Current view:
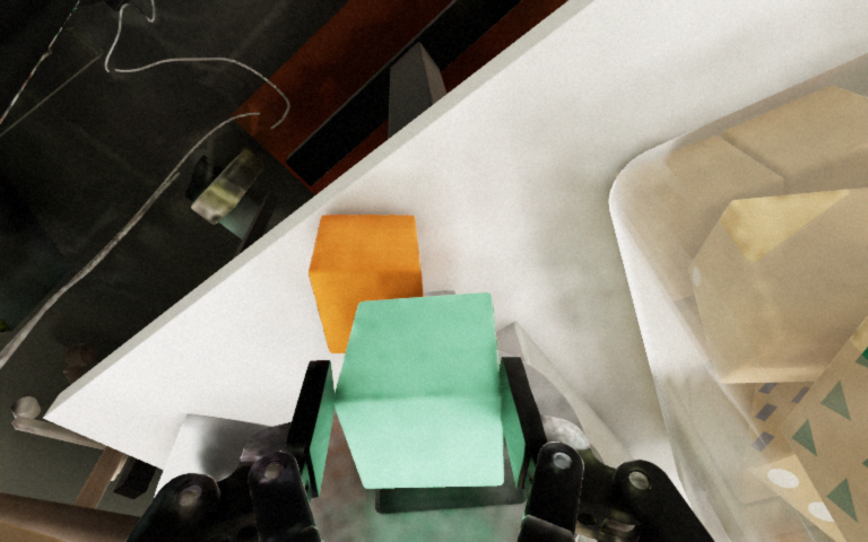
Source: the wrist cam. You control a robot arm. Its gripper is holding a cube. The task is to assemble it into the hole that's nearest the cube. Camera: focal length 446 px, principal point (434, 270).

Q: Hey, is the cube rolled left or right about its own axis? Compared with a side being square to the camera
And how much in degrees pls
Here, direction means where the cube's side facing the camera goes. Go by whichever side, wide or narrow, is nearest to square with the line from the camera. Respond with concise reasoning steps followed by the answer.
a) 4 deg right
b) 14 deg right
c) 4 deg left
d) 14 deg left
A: Across its leading end, its midline runs from (373, 433) to (498, 428)
Square to the camera, that would run from (372, 447) to (495, 414)
So it's rolled about 14° left
Answer: d
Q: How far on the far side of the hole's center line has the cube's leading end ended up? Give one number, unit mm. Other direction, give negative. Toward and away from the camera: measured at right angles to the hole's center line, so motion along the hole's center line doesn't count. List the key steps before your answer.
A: Leading end at (435, 431), hole at (446, 443)
Gap along the axis ≈ 5.3 mm
Pushed straight in, it lands at (435, 437)
Its miss has a component of 7.0 px to the far side
Scale that way ≈ 1.94 px/mm
Offset = 7.0 / 1.94 = 3.6 mm
Answer: 3.6
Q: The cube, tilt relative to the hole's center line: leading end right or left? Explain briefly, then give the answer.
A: Leading end at (435, 431)
50 mm back along its center line: (417, 359)
If it were straight, that would be at (427, 358)
The difference has a component of 9.3 px left
At about 2.52 px/mm, that's 9.3 / 2.52 = 3.7 mm
Its tail end leans asin(3.7 / 50) = 4° that way, so its leading end points right
Answer: right
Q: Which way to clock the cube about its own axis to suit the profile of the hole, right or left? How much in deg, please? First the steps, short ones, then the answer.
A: Across its leading end, its midline runs from (373, 433) to (498, 428)
Matched to the hole, that would run from (372, 438) to (498, 423)
So it's rolled about 5° left
Answer: 5 deg right
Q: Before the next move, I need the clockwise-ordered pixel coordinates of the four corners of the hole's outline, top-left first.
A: (381, 395), (504, 386), (529, 503), (373, 514)
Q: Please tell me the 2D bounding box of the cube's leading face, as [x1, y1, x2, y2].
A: [363, 381, 503, 490]
